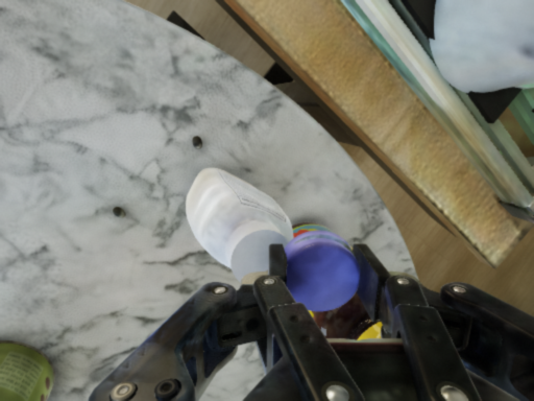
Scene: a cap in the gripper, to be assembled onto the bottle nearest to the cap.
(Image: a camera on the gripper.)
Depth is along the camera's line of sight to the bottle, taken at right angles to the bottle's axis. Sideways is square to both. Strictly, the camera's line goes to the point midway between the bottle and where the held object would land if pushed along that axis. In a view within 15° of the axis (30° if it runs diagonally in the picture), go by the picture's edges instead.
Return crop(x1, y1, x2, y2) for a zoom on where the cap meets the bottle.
crop(120, 130, 390, 400)
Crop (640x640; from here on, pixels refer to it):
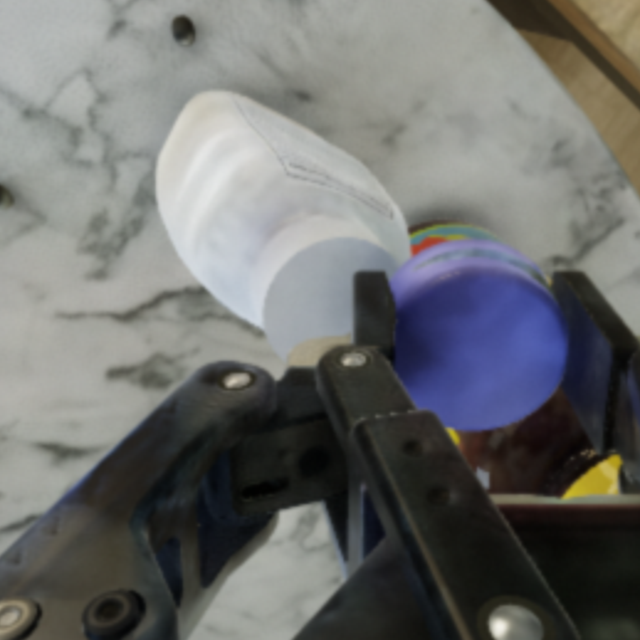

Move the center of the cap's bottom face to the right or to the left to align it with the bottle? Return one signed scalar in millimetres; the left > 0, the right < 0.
+22.0

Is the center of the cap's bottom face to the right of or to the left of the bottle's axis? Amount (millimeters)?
Right, 22.0 mm

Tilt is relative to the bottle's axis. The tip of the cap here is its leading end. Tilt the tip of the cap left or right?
Left

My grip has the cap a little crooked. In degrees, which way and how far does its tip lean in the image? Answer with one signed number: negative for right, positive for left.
-16°

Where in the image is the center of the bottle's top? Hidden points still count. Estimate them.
(337, 308)

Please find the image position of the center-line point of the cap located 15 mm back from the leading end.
(477, 358)

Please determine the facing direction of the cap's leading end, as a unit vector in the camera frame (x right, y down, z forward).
[-0.01, -0.38, 0.93]

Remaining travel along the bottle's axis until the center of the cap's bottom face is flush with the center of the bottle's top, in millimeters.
14.3 mm

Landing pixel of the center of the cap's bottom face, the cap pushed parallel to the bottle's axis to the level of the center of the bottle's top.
(441, 290)

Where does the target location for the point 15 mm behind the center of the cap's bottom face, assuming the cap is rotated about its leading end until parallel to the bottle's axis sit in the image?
(496, 351)

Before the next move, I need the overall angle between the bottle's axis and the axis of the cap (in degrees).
16°
